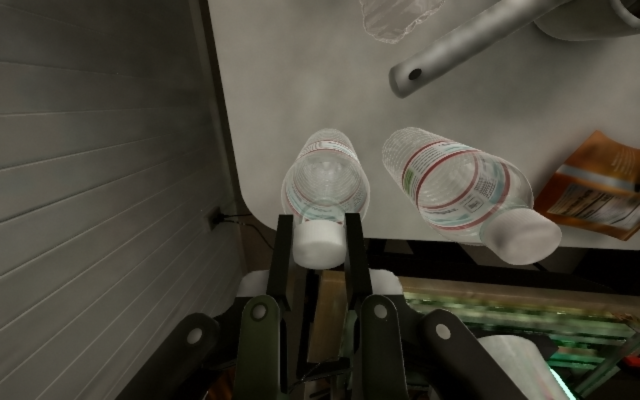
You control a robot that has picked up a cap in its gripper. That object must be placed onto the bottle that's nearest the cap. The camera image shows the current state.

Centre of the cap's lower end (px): [319, 236]
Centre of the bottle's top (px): [323, 223]
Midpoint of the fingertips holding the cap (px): [319, 226]
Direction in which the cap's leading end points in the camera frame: [0.00, -0.72, 0.70]
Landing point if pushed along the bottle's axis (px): [320, 223]

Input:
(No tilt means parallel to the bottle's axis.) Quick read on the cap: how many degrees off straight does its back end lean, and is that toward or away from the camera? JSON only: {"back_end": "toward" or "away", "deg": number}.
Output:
{"back_end": "away", "deg": 19.8}

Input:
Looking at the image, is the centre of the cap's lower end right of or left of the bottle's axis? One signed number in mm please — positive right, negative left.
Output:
-1.6

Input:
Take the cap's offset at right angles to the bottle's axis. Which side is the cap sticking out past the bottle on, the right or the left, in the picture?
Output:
left

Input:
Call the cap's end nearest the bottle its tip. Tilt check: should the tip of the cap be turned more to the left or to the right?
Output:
right

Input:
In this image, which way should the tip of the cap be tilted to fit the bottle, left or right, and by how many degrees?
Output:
Right, 4.7 degrees
